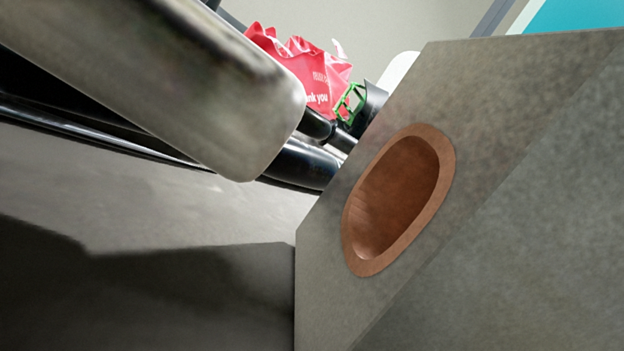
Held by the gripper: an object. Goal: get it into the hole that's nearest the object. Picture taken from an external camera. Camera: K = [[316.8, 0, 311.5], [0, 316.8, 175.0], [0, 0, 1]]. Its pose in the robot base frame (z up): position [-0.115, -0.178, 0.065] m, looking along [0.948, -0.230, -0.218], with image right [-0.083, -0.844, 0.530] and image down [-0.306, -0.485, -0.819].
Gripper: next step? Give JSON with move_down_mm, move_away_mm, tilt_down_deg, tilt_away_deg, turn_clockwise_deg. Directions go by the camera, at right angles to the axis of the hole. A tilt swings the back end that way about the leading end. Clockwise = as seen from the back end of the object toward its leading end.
{"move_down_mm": -1.9, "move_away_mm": -5.0, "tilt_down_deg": 4, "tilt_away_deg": 5, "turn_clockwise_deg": 0}
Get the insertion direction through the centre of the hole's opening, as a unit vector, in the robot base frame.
[0.00, -1.00, 0.00]
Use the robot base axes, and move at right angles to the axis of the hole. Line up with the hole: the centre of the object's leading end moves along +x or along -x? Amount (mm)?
-x, 4.6 mm
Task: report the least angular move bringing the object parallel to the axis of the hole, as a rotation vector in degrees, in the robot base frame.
[-5, 0, -4]
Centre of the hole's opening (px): (386, 192)
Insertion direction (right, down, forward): [0.84, 0.48, 0.23]
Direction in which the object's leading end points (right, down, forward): [0.79, 0.53, 0.31]
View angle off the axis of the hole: 64°
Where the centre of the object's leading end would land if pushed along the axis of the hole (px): (376, 194)
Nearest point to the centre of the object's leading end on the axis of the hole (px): (284, 132)
